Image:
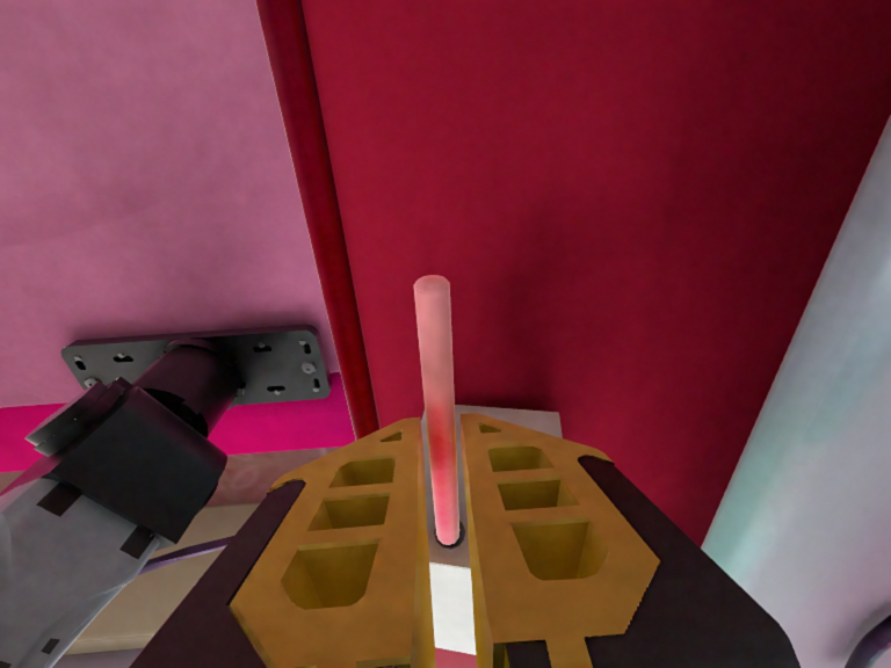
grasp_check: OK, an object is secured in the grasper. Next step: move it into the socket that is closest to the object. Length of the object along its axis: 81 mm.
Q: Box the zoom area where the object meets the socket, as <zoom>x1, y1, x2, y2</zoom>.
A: <zoom>380, 440, 520, 580</zoom>
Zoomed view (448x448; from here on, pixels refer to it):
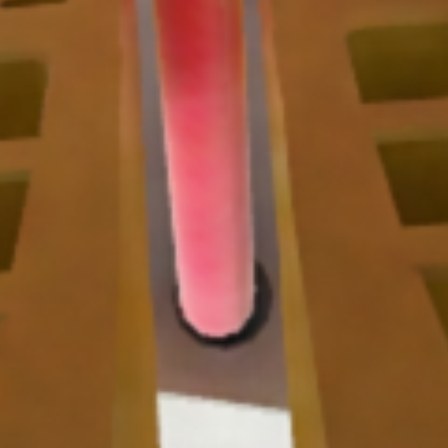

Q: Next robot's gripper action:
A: Move the object 2.9 mm away from the camera. Then slide it straight in.

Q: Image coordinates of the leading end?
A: [217, 300]

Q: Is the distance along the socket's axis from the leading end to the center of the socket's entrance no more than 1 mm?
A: No

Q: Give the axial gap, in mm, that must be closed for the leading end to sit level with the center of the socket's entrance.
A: 4.1 mm

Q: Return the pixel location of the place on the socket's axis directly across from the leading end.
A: [220, 270]

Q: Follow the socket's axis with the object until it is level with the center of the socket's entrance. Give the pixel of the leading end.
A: [219, 325]
